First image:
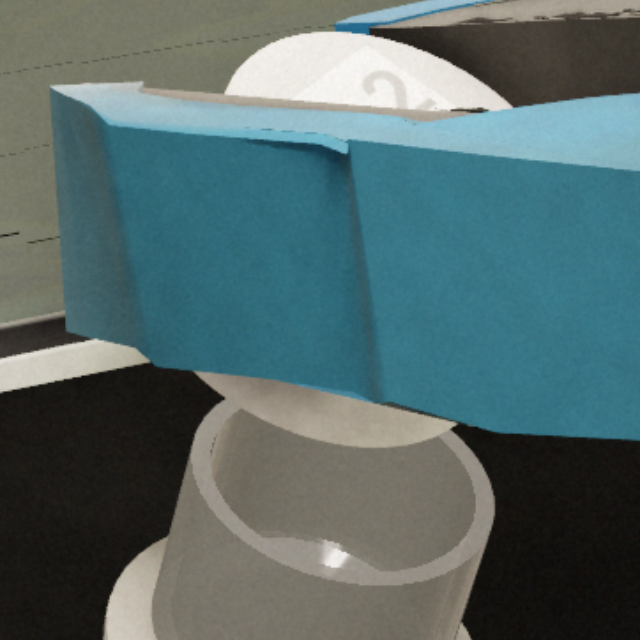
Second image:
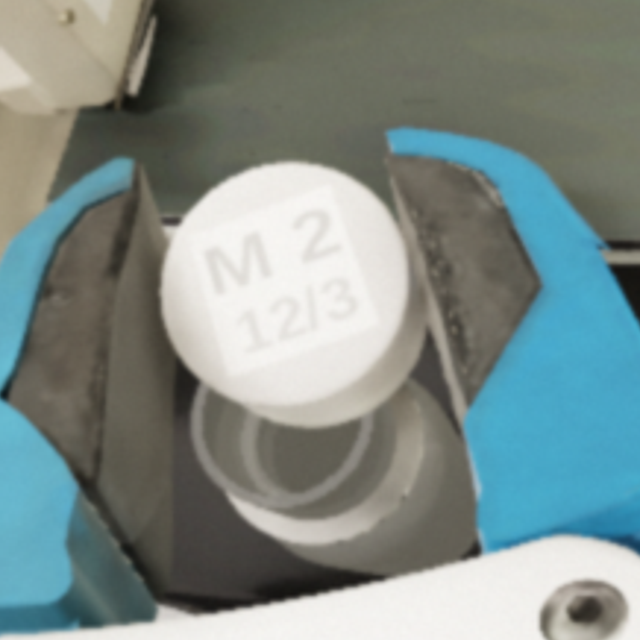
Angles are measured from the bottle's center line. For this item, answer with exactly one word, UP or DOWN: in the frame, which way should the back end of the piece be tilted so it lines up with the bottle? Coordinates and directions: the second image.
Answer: UP

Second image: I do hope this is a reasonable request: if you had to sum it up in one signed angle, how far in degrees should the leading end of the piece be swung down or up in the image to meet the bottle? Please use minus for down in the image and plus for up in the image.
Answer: -7°

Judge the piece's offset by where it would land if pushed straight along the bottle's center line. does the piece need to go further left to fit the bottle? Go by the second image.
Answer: yes

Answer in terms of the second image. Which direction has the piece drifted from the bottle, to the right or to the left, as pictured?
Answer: It has drifted to the right.

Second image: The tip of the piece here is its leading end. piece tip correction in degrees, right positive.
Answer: 3

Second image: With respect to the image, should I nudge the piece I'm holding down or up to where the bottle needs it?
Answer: down
